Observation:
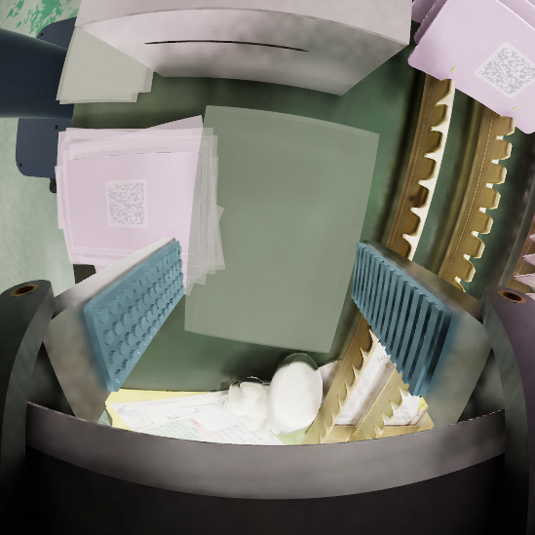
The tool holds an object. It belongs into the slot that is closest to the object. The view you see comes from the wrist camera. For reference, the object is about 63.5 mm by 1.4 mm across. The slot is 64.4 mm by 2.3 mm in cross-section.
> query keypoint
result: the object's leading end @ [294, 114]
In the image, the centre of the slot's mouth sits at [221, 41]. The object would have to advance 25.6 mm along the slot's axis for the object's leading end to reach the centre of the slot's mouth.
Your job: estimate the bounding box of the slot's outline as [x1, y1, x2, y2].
[140, 40, 311, 51]

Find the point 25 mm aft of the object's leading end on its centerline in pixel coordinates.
[283, 182]

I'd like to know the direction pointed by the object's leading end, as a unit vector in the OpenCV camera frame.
[0.15, -0.93, -0.33]

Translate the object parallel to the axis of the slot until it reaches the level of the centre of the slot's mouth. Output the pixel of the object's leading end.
[304, 51]

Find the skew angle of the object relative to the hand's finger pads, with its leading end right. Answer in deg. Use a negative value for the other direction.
8

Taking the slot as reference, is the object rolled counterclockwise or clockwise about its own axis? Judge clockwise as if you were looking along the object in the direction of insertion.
counterclockwise

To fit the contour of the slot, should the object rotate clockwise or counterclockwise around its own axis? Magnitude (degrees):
2° clockwise

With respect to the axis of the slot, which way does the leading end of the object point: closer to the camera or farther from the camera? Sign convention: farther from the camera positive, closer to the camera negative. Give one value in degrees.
5

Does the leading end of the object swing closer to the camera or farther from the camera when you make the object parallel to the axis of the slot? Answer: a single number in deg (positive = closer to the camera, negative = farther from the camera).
5

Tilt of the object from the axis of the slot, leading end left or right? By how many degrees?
1° right

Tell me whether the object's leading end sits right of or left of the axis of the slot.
right

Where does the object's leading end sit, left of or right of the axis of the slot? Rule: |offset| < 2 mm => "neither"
right
